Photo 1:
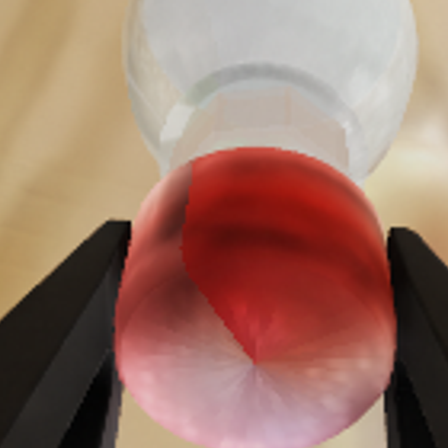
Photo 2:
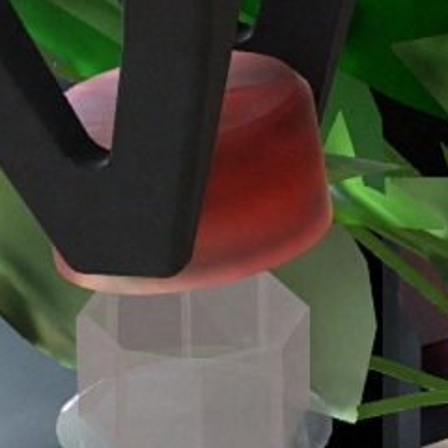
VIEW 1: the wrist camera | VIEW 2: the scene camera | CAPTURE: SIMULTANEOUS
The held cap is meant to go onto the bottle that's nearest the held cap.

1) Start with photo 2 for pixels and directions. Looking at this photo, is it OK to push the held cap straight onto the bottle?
No. Swing the held cap's back end 9° right and 4° towards the camera, pivoting on its leading end. Then push it straight on.
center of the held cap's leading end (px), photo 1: (259, 252)
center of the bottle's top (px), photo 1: (259, 212)
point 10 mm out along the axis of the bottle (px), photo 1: (257, 253)
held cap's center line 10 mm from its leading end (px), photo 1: (257, 313)
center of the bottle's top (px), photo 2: (193, 311)
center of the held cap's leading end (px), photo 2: (193, 236)
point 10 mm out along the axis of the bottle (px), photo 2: (192, 235)
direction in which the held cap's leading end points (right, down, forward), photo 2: [0.18, 0.90, 0.39]
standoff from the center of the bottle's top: 10 mm
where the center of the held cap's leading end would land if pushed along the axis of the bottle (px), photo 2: (194, 312)
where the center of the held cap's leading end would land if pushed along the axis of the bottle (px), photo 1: (261, 211)
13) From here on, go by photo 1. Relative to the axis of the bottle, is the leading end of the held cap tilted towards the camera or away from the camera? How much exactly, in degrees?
10° towards
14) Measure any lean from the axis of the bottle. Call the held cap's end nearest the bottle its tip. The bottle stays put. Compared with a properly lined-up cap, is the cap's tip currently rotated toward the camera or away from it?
The tip is rotated 10° toward the camera.
